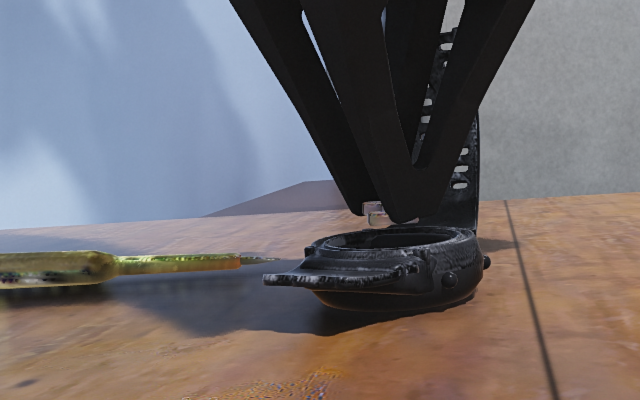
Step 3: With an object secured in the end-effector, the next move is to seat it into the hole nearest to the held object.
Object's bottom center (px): [387, 218]
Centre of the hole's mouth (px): [391, 237]
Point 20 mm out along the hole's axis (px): [386, 165]
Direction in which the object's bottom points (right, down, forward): [0.01, 0.97, 0.24]
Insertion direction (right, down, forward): [0.08, 0.99, 0.09]
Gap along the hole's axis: 5.3 mm
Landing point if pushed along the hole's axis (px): [388, 237]
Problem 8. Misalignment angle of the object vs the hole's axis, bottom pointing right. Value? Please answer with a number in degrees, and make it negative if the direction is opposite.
-4
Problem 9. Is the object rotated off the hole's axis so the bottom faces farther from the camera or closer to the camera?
Farther
